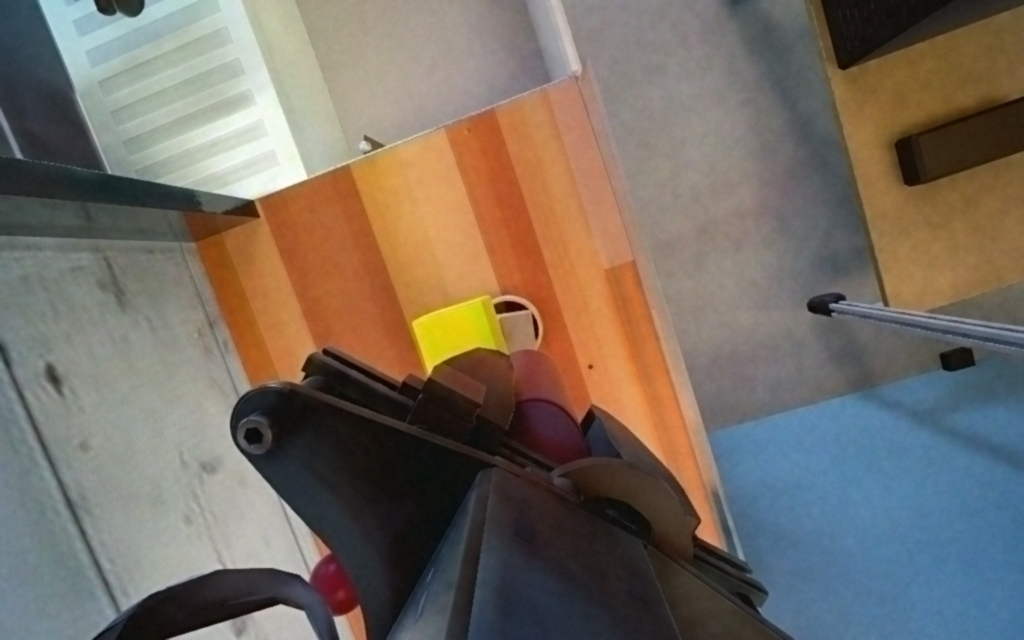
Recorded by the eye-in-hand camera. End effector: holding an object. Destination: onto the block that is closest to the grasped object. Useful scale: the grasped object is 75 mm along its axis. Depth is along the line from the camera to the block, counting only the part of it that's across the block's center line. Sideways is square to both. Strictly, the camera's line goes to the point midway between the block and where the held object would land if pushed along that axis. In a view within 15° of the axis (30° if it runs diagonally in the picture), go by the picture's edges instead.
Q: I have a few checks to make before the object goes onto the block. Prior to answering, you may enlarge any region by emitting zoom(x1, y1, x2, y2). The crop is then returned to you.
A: zoom(350, 220, 700, 570)
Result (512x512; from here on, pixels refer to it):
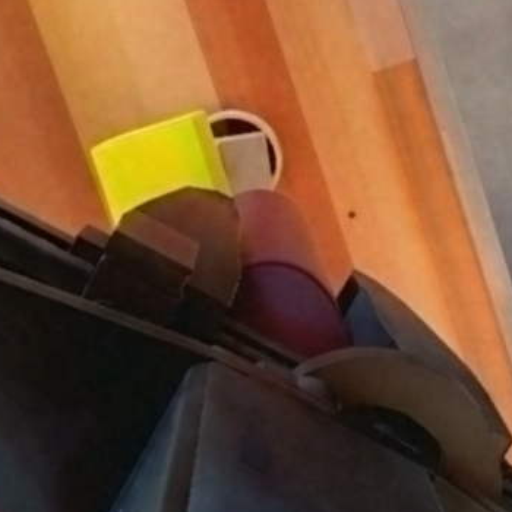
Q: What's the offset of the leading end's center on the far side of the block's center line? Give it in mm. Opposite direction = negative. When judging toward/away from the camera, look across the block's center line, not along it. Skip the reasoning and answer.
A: -9.6
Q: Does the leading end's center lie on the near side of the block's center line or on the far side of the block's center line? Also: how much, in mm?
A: 9.6 mm to the near side
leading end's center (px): (259, 239)
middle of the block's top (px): (174, 240)
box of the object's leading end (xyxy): [207, 188, 311, 290]
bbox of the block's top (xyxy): [87, 116, 260, 358]
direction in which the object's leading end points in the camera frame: [0.02, -0.13, 0.99]
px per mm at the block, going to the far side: 3.7
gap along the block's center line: 2.9 mm
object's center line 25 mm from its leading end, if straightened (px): (254, 269)
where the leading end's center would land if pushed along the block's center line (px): (259, 236)
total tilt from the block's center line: 3°
